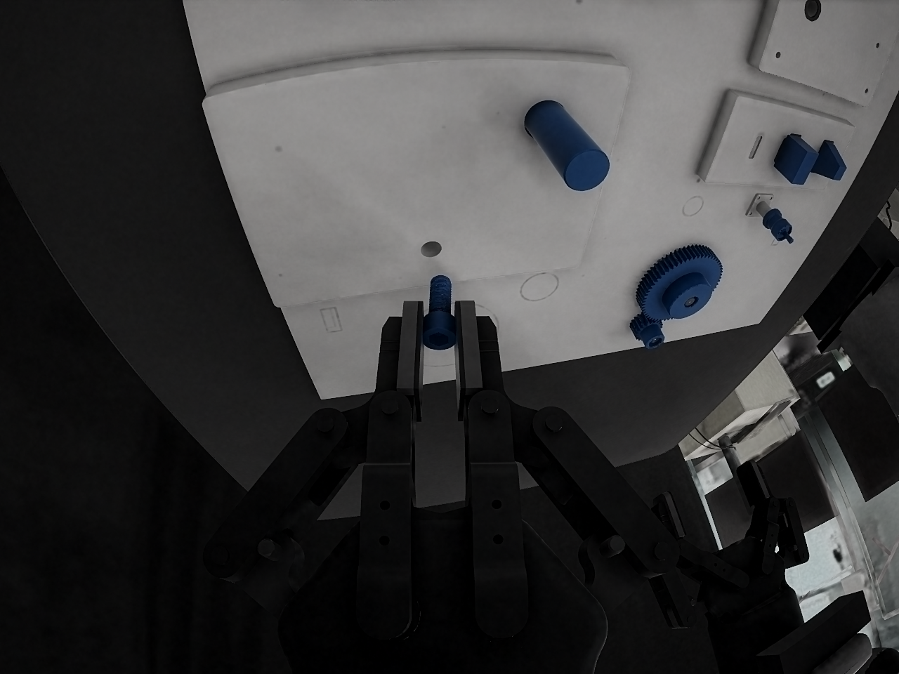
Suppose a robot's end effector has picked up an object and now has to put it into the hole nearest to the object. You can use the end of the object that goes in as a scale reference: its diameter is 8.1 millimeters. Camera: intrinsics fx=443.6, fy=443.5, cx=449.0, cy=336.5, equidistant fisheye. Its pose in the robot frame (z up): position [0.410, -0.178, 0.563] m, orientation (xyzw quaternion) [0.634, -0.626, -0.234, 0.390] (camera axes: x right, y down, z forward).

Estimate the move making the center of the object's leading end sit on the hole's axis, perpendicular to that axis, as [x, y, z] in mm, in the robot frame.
[-4.2, -0.5, 0.0]

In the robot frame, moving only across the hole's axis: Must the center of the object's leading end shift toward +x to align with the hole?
No

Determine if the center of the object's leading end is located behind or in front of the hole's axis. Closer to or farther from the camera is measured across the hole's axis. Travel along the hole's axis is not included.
In front

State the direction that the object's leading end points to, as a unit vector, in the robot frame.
[-0.01, -0.21, -0.98]

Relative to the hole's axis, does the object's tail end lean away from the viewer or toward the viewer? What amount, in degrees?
Toward, 4°

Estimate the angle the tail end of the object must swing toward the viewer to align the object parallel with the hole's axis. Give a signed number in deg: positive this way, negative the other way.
-4
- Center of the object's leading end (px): (440, 282)
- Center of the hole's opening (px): (431, 249)
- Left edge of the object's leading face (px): (430, 283)
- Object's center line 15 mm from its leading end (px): (439, 311)
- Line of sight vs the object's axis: 45°
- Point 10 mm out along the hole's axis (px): (435, 265)
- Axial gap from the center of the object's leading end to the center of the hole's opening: 24.4 mm
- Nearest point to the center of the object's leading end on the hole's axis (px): (441, 290)
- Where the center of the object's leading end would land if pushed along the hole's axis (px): (430, 242)
